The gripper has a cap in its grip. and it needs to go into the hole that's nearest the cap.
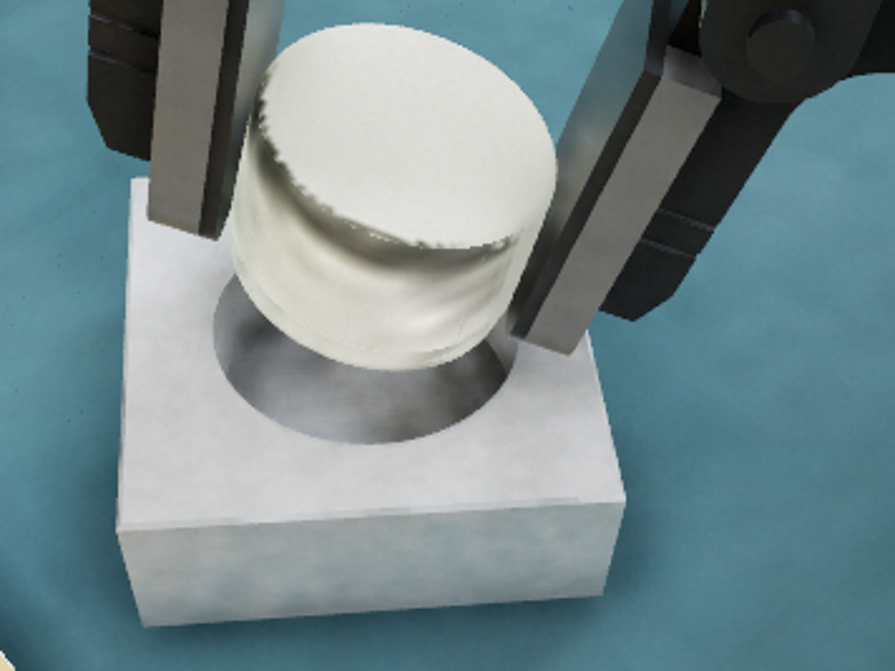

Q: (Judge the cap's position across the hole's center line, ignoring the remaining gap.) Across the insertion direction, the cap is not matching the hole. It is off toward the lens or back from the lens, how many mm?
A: Back from the lens, 4 mm.
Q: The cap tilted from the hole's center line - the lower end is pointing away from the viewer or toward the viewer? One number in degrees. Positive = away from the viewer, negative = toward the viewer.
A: +5
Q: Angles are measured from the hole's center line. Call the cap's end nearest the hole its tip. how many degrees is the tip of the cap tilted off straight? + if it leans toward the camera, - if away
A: -5°
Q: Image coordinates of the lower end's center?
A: (371, 258)
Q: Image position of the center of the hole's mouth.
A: (367, 325)
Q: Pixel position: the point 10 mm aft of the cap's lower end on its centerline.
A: (391, 193)
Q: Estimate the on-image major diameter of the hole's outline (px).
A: 306 px
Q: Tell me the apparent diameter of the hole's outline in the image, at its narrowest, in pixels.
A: 221 px
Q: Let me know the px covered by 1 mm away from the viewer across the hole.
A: 6.7
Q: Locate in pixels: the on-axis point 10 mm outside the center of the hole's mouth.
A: (366, 257)
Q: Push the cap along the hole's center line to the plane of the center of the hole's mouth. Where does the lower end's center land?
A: (371, 299)
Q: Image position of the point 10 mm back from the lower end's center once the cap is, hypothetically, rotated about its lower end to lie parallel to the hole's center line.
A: (371, 185)
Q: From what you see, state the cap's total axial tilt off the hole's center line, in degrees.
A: 13 degrees
